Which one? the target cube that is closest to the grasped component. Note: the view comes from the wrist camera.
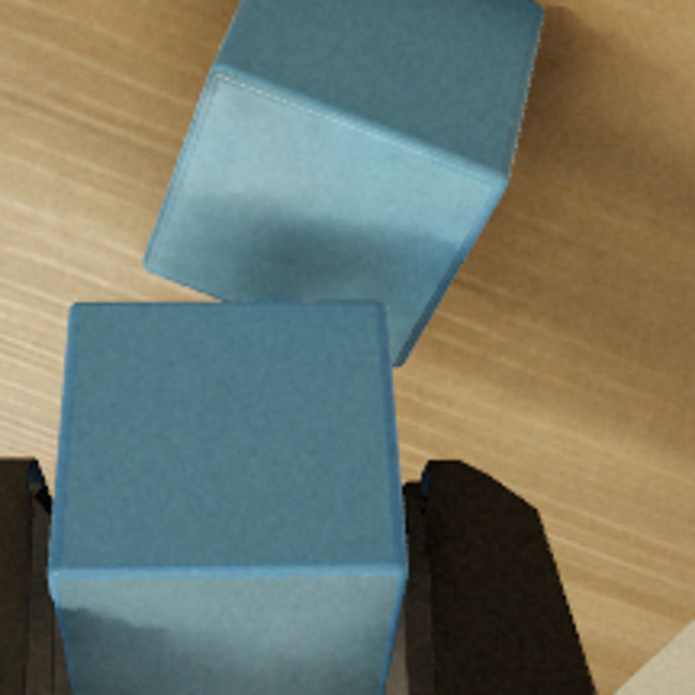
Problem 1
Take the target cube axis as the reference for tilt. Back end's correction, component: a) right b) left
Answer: b

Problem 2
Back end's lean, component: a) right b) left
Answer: a
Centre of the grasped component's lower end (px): (228,391)

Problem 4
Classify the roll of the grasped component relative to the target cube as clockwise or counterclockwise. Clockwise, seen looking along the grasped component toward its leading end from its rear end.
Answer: Counterclockwise

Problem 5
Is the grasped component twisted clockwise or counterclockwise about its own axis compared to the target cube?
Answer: Counterclockwise
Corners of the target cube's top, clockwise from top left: (203,61), (513,182), (401,376), (135,276)
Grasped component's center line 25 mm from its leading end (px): (230,619)

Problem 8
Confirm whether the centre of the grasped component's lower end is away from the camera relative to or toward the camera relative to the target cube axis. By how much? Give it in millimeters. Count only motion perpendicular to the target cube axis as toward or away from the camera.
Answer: Away, 9.9 mm

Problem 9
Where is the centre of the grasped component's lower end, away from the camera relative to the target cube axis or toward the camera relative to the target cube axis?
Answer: Away
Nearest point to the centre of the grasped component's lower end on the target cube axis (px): (277,338)
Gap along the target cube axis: 14.2 mm
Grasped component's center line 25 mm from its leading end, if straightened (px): (156,607)
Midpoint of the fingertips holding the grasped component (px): (229,481)
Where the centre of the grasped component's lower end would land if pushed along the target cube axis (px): (263,288)
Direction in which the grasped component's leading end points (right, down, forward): [-0.03, -0.79, 0.62]
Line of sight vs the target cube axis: 45°
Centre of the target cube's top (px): (311,233)
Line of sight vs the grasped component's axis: 52°
